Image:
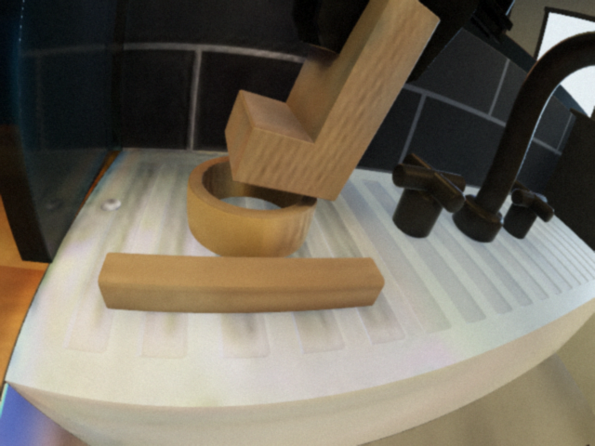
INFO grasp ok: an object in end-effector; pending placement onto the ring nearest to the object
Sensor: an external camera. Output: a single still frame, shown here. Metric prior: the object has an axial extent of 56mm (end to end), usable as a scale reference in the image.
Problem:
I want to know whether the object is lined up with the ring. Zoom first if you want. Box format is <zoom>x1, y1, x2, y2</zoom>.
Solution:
<zoom>210, 0, 480, 270</zoom>
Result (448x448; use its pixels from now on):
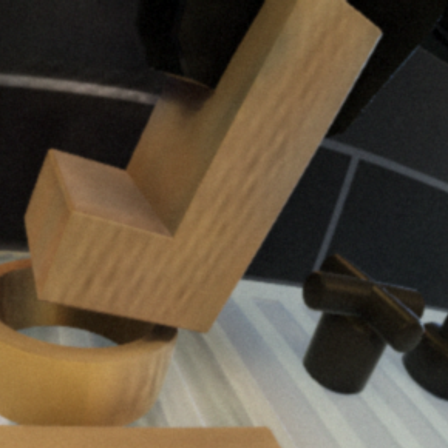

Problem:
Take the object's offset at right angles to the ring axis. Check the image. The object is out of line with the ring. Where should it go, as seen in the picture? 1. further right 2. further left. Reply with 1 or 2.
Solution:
2

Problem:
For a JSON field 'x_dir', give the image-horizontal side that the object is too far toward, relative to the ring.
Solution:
right

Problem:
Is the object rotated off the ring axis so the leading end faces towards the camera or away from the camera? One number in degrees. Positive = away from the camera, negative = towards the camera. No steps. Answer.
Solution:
3

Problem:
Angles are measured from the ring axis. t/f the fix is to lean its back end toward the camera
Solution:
false

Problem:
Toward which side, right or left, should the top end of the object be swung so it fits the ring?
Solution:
left

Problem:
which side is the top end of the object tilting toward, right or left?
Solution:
right

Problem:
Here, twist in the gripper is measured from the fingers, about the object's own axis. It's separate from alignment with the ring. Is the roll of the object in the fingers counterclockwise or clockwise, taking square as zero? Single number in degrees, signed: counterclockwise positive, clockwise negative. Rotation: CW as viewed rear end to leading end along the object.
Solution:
0

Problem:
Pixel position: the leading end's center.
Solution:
(109, 272)

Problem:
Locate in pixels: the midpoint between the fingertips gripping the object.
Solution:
(212, 102)

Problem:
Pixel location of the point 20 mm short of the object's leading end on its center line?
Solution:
(156, 170)

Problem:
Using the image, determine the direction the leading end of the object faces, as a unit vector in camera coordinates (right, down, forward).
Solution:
[-0.40, 0.73, 0.55]

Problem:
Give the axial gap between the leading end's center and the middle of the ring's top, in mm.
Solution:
7

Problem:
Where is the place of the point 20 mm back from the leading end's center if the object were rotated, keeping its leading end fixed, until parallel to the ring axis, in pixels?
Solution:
(132, 161)

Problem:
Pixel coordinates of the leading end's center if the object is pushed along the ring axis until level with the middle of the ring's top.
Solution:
(103, 308)
